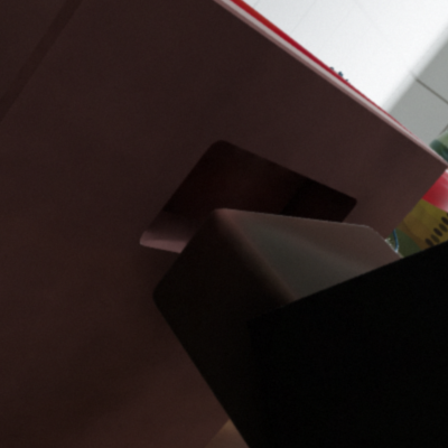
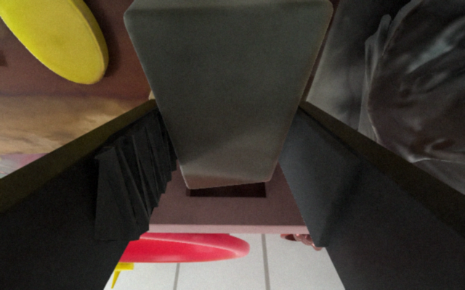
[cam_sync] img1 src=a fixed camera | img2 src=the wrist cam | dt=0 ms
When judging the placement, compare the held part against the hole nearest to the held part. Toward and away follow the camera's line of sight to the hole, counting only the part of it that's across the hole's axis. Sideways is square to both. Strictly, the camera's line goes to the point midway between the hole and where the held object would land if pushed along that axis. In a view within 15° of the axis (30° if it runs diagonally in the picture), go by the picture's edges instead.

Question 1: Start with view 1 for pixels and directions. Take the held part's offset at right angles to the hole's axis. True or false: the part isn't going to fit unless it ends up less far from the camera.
True

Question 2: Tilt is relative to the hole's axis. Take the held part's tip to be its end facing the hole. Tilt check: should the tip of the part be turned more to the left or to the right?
left

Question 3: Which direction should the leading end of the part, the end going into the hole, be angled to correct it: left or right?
left

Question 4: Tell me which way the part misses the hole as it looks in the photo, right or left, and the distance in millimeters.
Left, 3 millimeters

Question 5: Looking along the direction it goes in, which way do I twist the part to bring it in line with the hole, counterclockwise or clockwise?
Twist it 7° clockwise.

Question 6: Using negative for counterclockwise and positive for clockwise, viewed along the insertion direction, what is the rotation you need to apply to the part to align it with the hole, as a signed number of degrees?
+7°

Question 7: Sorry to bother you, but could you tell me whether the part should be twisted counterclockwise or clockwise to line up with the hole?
Clockwise
